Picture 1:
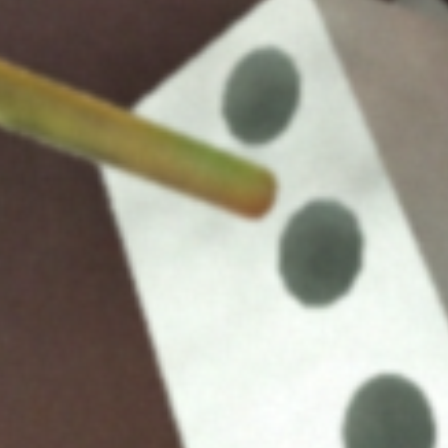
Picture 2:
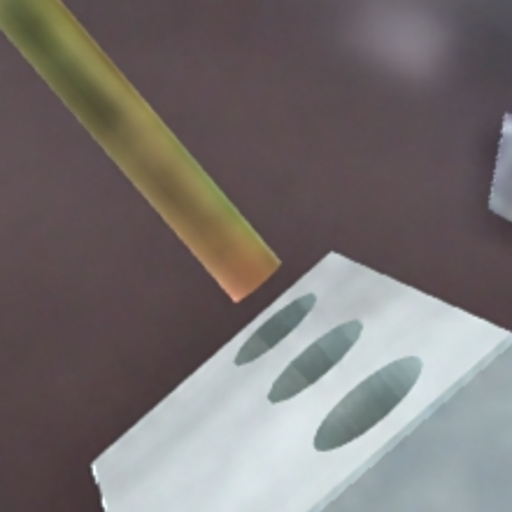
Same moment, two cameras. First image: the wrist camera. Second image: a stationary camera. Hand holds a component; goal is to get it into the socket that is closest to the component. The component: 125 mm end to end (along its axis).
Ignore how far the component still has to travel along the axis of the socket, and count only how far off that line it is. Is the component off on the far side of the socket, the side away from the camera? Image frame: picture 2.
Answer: Yes
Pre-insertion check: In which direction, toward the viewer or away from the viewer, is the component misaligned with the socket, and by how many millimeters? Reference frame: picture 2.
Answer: Away from the viewer, 4.6 mm
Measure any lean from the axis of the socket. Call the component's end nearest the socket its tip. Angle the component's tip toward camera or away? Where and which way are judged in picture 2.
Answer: away
